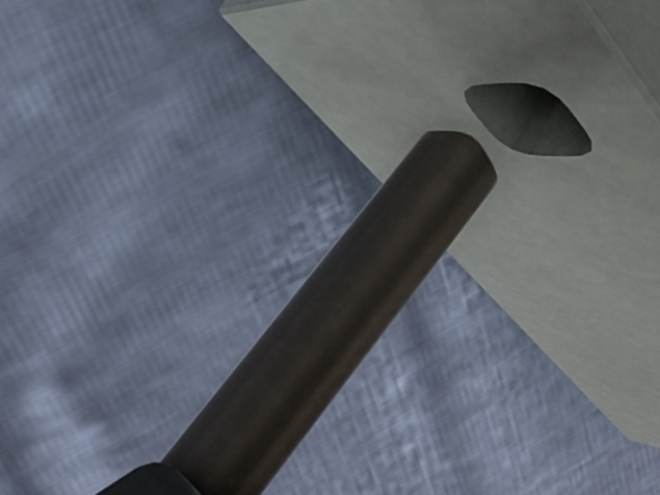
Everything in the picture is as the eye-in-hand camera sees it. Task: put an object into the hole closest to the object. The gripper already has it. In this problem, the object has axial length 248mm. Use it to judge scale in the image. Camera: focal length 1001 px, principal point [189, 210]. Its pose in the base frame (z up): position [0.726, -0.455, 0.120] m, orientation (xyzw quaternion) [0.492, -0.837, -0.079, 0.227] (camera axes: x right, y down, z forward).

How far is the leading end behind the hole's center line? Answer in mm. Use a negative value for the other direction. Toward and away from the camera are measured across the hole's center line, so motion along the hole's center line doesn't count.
-0.3
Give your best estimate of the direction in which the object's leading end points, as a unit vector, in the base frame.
[0.15, -0.93, -0.35]
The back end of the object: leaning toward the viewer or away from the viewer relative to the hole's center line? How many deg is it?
5° toward
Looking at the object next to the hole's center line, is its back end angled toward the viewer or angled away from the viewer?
toward
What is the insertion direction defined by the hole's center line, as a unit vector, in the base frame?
[0.30, -0.88, -0.38]
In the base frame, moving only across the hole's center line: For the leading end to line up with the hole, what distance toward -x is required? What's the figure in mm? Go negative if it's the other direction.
+2.3
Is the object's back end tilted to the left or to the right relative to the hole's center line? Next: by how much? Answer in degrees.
8° left
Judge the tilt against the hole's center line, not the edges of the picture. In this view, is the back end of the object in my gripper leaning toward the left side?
Yes
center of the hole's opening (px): [526, 120]
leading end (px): [463, 152]
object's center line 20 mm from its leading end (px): [324, 331]
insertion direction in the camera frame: [0.52, -0.81, 0.28]
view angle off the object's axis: 59°
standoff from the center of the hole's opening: 5.4 mm
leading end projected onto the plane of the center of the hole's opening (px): [491, 102]
